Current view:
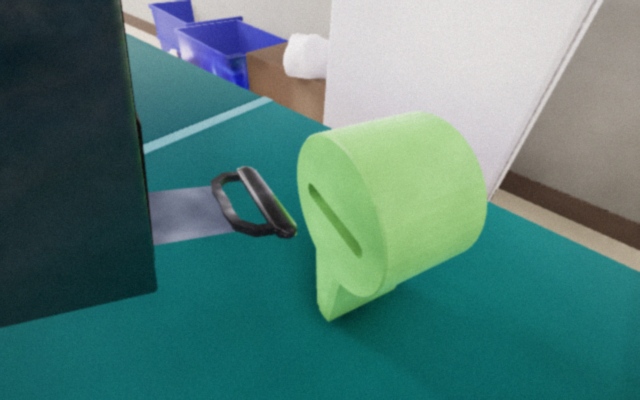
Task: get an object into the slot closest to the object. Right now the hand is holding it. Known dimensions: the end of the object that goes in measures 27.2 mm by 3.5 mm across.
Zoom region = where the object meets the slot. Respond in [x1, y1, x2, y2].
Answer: [110, 10, 420, 320]
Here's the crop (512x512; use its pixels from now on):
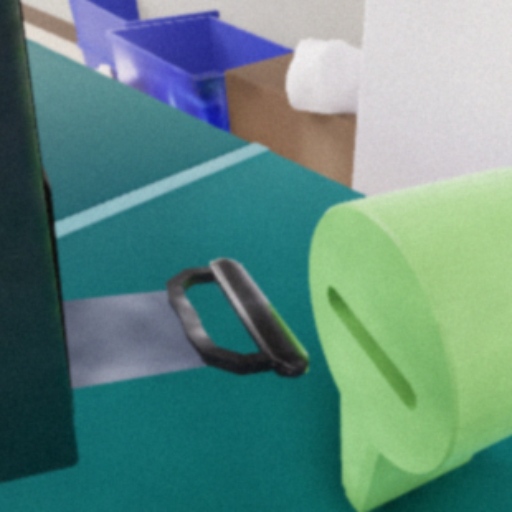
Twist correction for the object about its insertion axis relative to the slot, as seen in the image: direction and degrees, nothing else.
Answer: clockwise 4°
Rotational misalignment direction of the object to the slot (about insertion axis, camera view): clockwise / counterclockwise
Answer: counterclockwise
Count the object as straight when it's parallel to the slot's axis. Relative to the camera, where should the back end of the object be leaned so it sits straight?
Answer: Away from the camera
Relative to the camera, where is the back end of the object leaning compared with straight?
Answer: Toward the camera
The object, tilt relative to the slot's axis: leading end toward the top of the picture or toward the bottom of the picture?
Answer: Down
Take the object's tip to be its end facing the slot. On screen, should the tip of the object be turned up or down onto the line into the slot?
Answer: up
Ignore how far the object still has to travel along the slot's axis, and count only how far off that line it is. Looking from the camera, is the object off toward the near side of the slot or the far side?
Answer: Near side
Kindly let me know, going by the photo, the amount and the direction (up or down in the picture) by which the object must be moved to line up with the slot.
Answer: Down, 9.3 mm
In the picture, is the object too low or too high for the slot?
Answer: It's too high in the picture.
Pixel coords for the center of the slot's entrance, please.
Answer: (367, 342)
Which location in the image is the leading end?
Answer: (270, 308)
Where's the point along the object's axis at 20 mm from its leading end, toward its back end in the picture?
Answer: (114, 334)
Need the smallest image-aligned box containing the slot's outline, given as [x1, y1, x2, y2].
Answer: [327, 285, 416, 410]
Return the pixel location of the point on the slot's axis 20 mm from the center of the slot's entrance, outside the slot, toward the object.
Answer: (251, 383)
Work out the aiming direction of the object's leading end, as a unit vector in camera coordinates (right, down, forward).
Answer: [0.85, -0.16, 0.50]
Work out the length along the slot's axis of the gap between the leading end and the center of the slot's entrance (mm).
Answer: 15.9 mm
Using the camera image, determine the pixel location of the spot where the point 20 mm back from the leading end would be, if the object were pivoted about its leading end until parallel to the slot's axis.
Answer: (118, 353)
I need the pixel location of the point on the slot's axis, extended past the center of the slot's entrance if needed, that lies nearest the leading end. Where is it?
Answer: (277, 374)
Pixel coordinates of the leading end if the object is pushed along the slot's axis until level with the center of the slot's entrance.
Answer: (369, 279)
